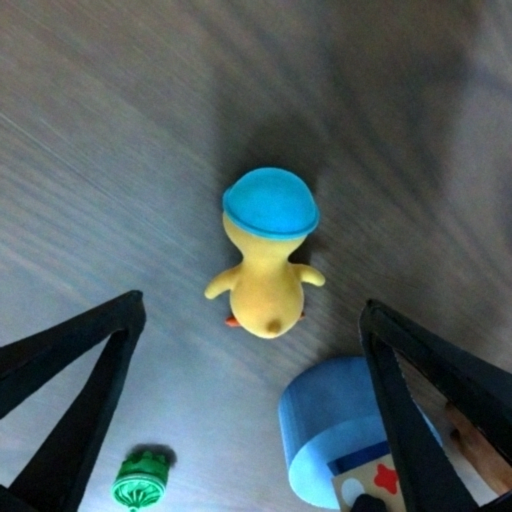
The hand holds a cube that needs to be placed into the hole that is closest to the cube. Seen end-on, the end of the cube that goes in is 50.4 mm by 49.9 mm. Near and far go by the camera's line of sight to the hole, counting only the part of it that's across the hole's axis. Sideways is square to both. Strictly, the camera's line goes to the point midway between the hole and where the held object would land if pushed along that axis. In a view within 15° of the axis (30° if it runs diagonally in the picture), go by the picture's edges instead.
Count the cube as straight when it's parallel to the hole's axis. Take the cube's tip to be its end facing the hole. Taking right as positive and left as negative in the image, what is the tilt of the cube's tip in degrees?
-3°
